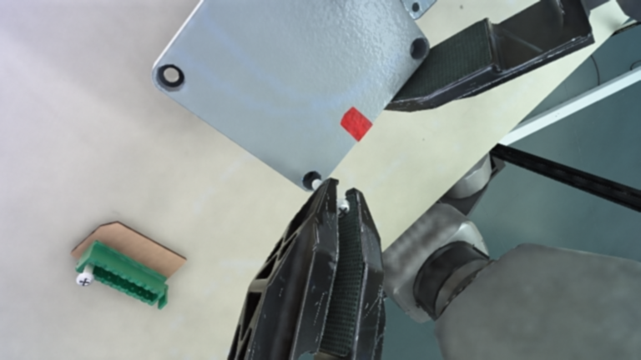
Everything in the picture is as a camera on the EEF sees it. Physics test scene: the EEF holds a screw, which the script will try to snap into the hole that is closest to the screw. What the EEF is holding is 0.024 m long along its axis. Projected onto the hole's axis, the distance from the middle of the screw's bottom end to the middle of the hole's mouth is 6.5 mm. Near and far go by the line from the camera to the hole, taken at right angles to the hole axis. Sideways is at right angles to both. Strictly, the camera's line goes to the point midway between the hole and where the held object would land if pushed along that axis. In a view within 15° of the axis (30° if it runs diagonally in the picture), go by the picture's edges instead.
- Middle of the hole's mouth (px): (311, 180)
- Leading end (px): (316, 183)
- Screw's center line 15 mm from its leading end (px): (331, 200)
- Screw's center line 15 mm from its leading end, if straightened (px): (332, 199)
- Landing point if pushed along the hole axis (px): (310, 177)
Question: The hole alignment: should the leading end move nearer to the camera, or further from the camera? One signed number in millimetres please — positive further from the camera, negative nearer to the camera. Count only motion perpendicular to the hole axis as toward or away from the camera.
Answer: 2
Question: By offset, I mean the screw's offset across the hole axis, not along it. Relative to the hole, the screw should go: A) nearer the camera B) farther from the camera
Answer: B
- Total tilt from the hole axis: 1°
